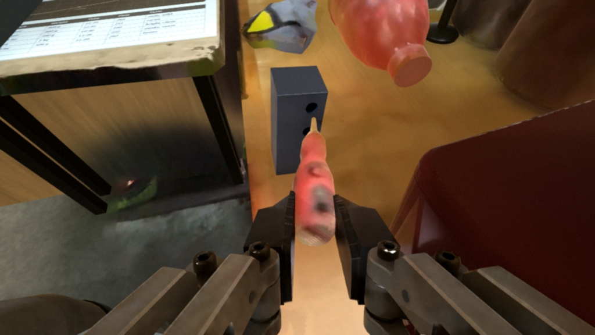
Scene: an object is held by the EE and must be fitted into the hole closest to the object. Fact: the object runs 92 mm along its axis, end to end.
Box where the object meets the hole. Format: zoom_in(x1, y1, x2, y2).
zoom_in(270, 80, 370, 180)
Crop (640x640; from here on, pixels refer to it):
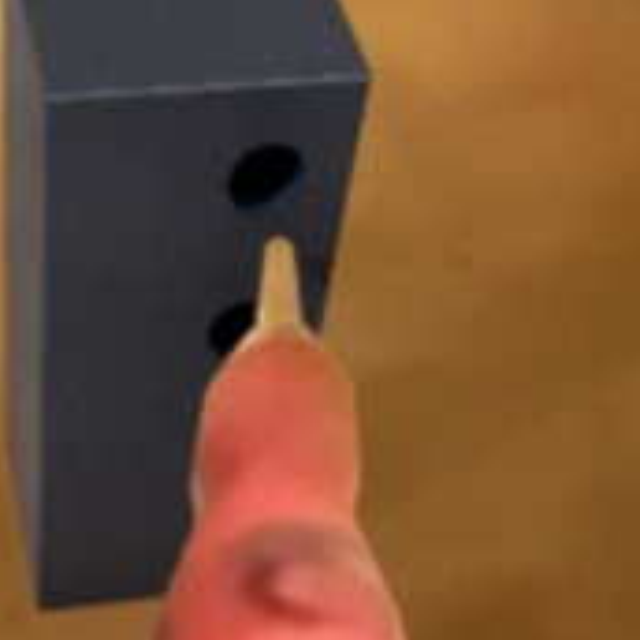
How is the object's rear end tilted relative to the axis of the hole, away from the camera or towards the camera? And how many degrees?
12° towards
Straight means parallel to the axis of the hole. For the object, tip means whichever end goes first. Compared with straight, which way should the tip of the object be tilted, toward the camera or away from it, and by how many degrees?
Toward the camera, 12°
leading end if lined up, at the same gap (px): (274, 199)
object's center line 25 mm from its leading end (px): (282, 398)
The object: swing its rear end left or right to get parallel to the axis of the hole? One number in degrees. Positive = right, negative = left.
10
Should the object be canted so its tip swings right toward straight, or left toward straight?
Left
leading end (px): (279, 251)
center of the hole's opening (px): (267, 180)
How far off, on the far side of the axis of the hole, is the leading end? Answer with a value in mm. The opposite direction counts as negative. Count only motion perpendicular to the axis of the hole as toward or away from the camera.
7
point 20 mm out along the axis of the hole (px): (314, 313)
